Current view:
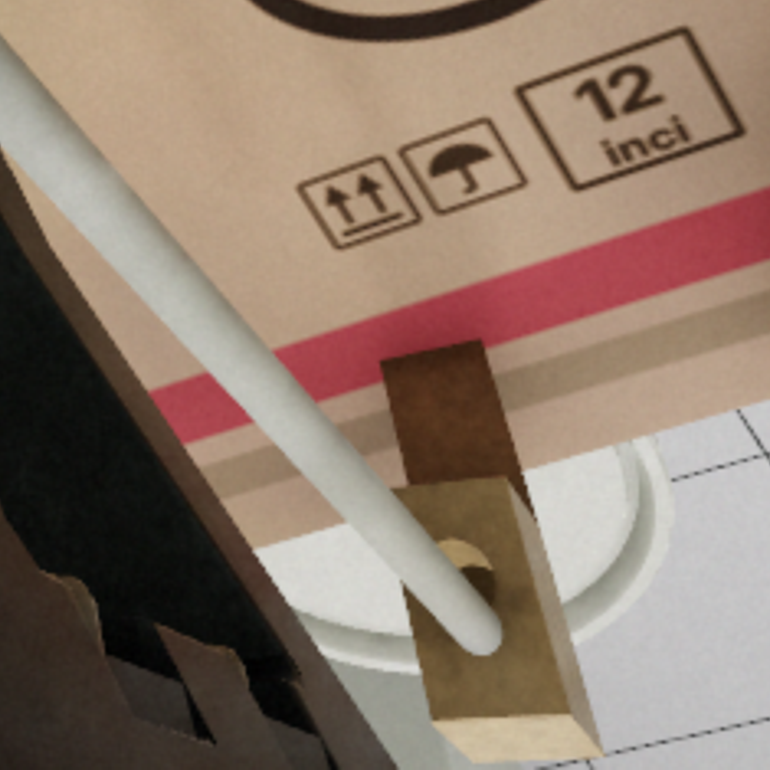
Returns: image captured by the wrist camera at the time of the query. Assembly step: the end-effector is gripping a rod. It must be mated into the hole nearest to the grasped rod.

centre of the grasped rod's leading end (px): (477, 627)
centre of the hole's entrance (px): (459, 578)
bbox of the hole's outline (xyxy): [423, 539, 496, 619]
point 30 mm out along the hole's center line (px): (414, 524)
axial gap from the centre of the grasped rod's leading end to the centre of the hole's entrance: 1.4 mm
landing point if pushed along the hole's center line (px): (479, 629)

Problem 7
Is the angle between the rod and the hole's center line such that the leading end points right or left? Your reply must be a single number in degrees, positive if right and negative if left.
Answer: 2.3

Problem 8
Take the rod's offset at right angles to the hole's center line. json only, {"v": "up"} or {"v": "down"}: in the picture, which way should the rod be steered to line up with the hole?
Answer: {"v": "up"}

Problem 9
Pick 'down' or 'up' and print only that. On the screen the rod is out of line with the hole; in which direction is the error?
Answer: down

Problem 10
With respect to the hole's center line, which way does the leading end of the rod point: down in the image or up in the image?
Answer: down

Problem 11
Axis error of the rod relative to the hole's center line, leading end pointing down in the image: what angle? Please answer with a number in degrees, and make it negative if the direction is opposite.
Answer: 3.3
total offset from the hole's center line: 6.9 mm
